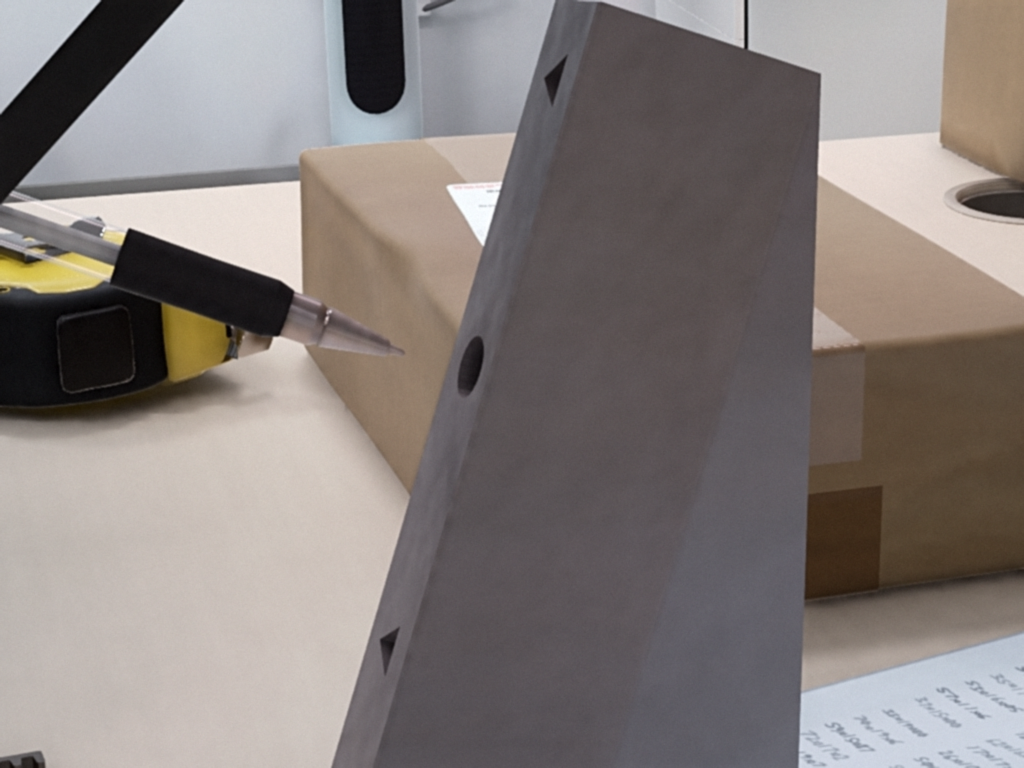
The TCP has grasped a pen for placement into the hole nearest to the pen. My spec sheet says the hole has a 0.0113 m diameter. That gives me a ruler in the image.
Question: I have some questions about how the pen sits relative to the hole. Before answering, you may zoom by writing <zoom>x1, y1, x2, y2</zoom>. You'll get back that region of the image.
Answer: <zoom>260, 150, 550, 440</zoom>
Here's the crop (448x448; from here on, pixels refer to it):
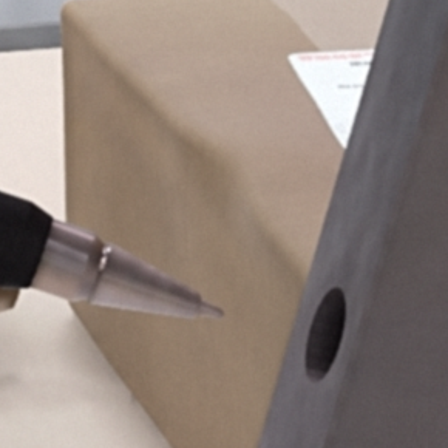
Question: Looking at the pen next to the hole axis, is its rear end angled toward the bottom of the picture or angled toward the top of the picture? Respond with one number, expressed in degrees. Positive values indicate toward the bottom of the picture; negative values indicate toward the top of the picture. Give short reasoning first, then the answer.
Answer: Leading end at (223, 315)
20 mm back along its center line: (58, 258)
If it were straight, that would be at (60, 272)
The difference has a component of 13.4 px toward the top of the picture
At about 8.79 px/mm, that's 13.4 / 8.79 = 1.5 mm
Its rear end leans asin(1.5 / 20) = 4° that way, so its leading end points toward the bottom of the picture
So: -4
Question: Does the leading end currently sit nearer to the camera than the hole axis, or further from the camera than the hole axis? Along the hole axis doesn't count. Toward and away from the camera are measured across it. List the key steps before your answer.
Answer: Leading end at (223, 315), hole at (325, 335)
Gap along the axis ≈ 10.0 mm
Pushed straight in, it lands at (302, 335)
Its miss has a component of 22.2 px further from the camera
Scale that way ≈ 2.91 px/mm
Offset = 22.2 / 2.91 = 7.6 mm
So: Further
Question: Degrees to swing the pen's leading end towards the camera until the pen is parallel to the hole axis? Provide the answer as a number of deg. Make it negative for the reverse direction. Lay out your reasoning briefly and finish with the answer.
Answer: If it were straight, the pen would be seen about 72° from end-on
It's seen about 84° from end-on
Its rear end leans 84 - 72 = 12° further from the camera, so its leading end points nearer to the camera
So: -12
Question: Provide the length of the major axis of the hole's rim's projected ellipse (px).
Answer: 100 px
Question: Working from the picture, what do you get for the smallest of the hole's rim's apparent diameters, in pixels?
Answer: 33 px
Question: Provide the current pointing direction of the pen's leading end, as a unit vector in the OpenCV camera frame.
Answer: [0.94, 0.32, 0.15]
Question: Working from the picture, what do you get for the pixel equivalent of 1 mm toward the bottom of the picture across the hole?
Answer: 8.8
